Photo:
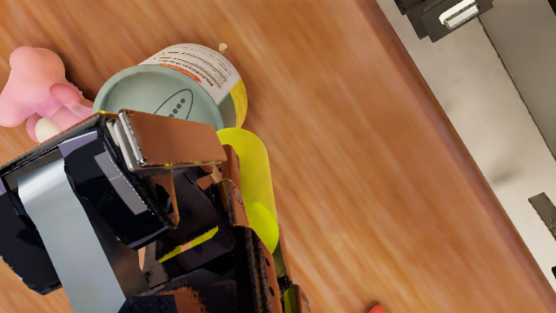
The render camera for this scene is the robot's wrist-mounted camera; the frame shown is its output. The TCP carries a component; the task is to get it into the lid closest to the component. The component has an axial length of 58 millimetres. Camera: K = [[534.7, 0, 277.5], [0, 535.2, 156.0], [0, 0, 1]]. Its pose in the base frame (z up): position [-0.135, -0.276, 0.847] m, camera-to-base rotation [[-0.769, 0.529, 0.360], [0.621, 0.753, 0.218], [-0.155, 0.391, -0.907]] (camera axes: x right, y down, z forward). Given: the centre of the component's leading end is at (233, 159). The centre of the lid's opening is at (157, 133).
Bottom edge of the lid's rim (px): (162, 190)
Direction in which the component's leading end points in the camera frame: [-0.08, -0.42, 0.90]
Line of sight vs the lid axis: 30 degrees
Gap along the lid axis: 20.8 mm
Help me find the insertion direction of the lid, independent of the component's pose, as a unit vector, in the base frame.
[0.00, 0.00, -1.00]
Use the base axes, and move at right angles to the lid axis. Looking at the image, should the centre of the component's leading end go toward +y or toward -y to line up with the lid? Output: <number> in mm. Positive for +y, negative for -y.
-27.0
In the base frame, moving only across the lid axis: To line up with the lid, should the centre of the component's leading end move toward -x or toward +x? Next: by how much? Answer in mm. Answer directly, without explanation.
31.5 mm +x
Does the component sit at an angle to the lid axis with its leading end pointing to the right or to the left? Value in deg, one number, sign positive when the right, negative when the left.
-14
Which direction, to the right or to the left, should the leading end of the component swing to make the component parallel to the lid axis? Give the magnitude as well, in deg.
14 degrees right
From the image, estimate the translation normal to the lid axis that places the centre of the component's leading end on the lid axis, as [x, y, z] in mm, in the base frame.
[31.5, -27.0, 0.0]
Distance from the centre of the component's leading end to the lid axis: 41.5 mm
